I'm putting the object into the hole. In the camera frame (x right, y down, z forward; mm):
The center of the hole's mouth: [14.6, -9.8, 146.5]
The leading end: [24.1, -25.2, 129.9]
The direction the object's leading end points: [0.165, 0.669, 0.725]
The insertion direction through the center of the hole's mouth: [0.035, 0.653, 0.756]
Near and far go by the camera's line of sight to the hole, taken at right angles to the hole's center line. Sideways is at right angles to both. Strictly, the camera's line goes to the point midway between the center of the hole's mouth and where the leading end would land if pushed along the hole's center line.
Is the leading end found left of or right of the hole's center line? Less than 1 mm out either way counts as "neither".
right

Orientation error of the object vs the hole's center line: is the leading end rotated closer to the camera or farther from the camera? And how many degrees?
closer, 1°

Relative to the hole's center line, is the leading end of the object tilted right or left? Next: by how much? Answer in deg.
right, 8°

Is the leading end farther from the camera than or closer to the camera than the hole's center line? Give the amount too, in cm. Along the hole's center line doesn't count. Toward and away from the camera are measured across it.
farther, 0.24 cm
